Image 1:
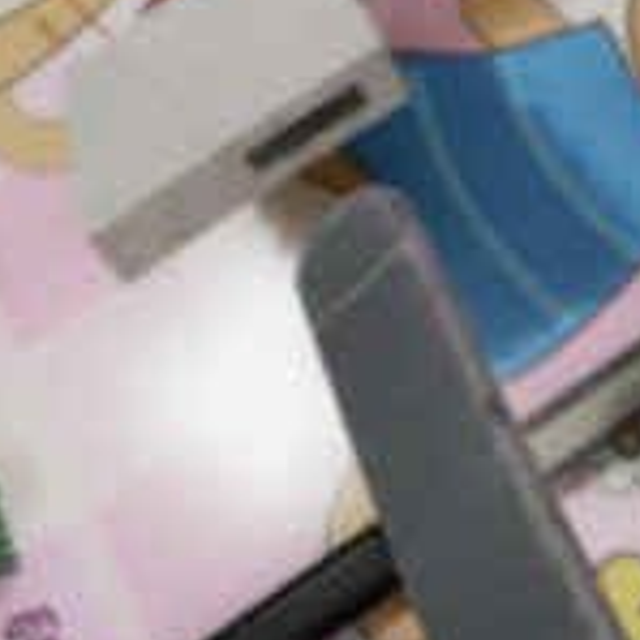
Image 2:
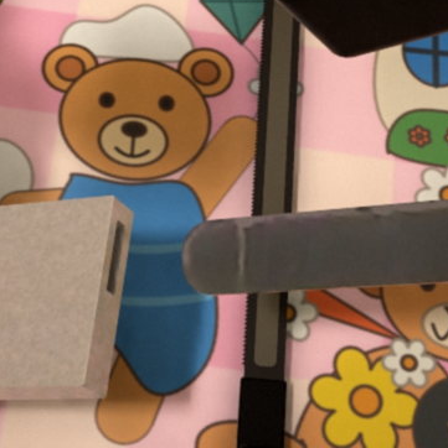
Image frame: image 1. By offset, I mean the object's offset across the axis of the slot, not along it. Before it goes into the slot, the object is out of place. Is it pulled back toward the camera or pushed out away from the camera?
Pushed out
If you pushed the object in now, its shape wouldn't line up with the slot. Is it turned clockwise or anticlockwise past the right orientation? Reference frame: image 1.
It's turned anticlockwise past it.
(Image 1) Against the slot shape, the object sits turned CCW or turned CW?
CCW
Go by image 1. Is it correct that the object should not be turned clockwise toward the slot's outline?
No
